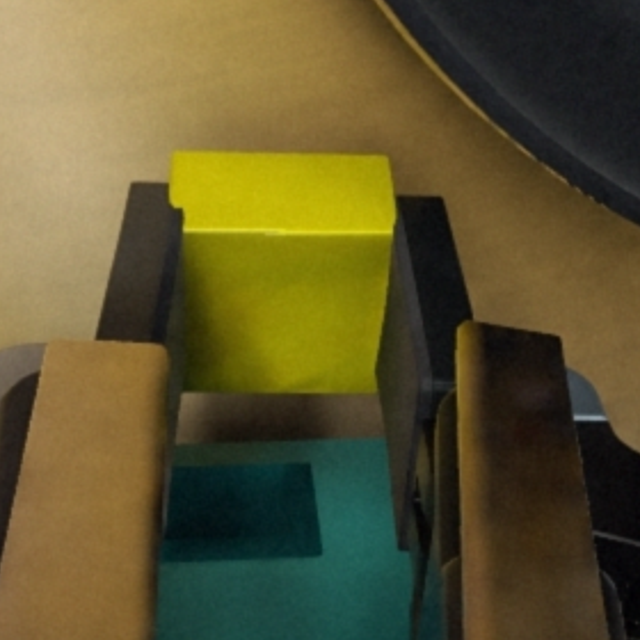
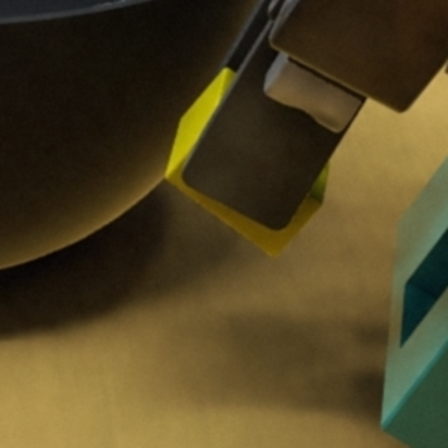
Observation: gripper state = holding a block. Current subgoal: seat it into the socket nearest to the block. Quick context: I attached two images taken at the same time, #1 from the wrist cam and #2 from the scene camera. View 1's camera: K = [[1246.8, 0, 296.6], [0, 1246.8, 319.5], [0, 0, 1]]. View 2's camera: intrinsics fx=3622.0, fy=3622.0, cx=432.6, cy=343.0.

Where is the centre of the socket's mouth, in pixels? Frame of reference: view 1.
[215, 511]
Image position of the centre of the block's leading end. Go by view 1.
[273, 352]
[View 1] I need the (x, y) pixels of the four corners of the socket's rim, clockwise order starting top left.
[114, 468], [310, 462], [323, 556], [111, 565]
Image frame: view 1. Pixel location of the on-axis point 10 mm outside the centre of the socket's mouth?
[216, 460]
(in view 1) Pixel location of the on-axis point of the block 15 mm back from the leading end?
[278, 263]
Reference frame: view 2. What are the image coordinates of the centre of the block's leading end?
[305, 201]
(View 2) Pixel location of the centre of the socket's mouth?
[428, 282]
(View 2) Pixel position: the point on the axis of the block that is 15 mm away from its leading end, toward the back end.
[242, 155]
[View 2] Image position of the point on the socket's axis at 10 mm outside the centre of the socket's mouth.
[384, 254]
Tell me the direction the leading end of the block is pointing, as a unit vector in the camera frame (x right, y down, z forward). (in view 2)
[0.78, 0.57, 0.26]
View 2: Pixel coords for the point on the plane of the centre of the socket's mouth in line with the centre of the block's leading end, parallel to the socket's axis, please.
[422, 274]
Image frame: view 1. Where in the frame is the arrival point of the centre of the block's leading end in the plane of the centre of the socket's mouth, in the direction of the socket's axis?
[267, 496]
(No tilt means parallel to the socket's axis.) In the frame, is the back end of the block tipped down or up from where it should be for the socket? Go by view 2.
up
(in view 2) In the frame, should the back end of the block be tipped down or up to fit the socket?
down
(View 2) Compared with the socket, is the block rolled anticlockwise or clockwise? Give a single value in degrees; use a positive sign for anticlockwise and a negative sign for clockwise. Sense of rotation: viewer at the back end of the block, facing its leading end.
-3
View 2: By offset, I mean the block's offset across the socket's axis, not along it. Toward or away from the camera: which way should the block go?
Toward the camera
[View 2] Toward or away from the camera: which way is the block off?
Away from the camera
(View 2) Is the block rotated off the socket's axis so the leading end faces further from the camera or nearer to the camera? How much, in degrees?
2 deg further
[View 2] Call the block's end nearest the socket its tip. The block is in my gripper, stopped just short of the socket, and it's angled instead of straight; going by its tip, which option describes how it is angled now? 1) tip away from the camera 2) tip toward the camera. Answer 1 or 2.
1
